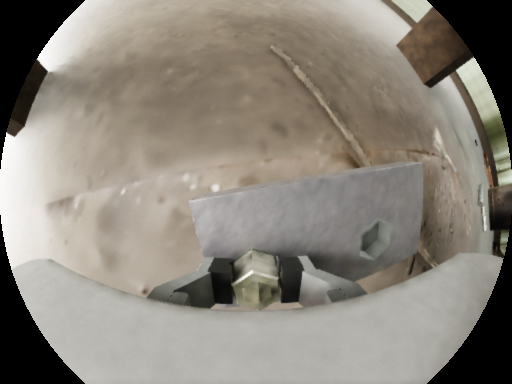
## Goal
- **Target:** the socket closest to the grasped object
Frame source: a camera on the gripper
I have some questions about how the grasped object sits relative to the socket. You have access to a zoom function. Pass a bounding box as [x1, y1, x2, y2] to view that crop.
[190, 210, 290, 310]
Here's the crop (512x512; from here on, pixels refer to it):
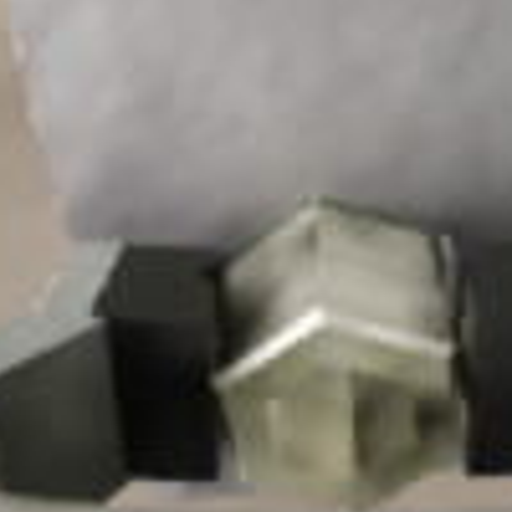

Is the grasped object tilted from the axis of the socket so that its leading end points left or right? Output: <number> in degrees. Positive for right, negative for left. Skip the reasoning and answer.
-1
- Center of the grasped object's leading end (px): x=337, y=298
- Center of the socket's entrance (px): x=341, y=310
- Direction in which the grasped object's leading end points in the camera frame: [-0.02, -0.11, 0.99]
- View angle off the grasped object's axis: 31°
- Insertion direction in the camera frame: [-0.01, -0.13, 0.99]
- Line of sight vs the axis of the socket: 33°
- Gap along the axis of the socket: 0.6 mm
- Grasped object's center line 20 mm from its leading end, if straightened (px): x=340, y=416
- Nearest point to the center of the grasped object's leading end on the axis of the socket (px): x=341, y=313
